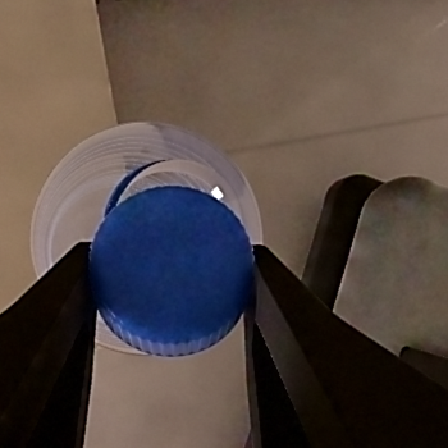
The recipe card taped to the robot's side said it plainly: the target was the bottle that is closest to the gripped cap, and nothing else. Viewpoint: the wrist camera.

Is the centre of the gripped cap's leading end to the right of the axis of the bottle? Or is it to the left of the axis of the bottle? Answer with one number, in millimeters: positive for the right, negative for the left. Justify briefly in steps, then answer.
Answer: Leading end at x=171, y=279, bottle at x=180, y=222
Gap along the axis ≈ 6.9 mm
Pushed straight on, it lands at x=165, y=279
Its miss has a component of 14.8 px to the left
Scale that way ≈ 4.96 px/mm
Offset = 14.8 / 4.96 = 3.0 mm
=> -3.0
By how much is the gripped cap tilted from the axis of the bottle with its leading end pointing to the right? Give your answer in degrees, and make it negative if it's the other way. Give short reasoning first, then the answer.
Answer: Leading end at x=171, y=279
10 mm back along its center line: x=171, y=264
If it were straight, that would be at x=180, y=280
The difference has a component of 8.4 px to the left
At about 5.74 px/mm, that's 8.4 / 5.74 = 1.5 mm
Its tail end leans asin(1.5 / 10) = 9° that way, so its leading end points to the right
=> 9
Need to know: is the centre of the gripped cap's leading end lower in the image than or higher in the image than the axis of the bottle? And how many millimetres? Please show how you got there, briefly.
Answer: Leading end at x=171, y=279, bottle at x=180, y=222
Gap along the axis ≈ 6.9 mm
Pushed straight on, it lands at x=165, y=279
Its miss has a component of 57.4 px toward the bottom of the picture
Scale that way ≈ 5.0 px/mm
Offset = 57.4 / 5.0 = 11.5 mm
=> Lower, 11.5 mm
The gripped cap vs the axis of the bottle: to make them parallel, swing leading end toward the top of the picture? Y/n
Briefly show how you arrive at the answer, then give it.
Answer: Leading end at x=171, y=279
10 mm back along its center line: x=171, y=264
If it were straight, that would be at x=180, y=280
The difference has a component of 15.6 px toward the top of the picture
At about 5.78 px/mm, that's 15.6 / 5.78 = 2.7 mm
Its tail end leans asin(2.7 / 10) = 16° that way, so its leading end points toward the bottom of the picture
=> Yes
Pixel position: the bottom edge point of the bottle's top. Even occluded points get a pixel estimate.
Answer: x=180, y=286
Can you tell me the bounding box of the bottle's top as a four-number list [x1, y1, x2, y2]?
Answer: [117, 160, 241, 285]
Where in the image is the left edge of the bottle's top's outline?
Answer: x=116, y=221
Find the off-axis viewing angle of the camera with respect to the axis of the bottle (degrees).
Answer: 11 degrees
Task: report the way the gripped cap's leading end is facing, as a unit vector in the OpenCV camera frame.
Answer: [0.01, 0.46, 0.89]
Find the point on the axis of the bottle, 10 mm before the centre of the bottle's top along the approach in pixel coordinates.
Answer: x=189, y=217
